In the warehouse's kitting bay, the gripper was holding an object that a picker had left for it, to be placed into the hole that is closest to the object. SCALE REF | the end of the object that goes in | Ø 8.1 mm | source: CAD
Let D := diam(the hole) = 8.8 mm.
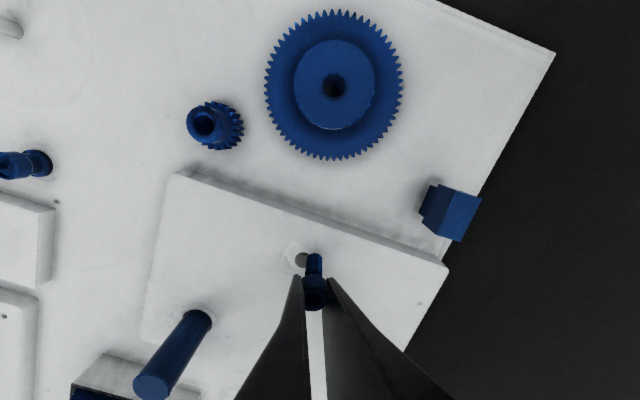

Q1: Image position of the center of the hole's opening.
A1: x=303, y=260
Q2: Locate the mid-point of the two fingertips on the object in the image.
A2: x=310, y=281
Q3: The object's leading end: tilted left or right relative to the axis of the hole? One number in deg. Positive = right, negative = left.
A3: -1
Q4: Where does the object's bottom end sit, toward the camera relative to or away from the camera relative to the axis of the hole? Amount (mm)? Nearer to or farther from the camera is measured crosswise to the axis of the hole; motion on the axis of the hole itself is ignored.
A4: 2.4 mm toward
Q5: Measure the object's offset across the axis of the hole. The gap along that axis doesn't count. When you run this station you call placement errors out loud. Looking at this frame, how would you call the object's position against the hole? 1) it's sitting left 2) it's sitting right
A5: 2
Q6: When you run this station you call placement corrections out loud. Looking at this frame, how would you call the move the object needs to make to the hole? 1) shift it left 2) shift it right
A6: 1
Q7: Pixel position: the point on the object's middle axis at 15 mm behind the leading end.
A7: x=313, y=278
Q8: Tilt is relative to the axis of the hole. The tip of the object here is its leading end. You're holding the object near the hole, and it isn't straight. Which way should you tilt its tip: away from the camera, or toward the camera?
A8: away
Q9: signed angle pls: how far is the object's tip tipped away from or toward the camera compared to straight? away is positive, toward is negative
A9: -4°
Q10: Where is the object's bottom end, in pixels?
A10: x=314, y=259
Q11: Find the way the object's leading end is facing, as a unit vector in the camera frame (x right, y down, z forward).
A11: [0.01, -0.33, 0.94]
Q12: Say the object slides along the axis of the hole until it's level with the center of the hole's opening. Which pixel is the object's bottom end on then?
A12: x=314, y=257
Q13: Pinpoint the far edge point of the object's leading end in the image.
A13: x=313, y=265
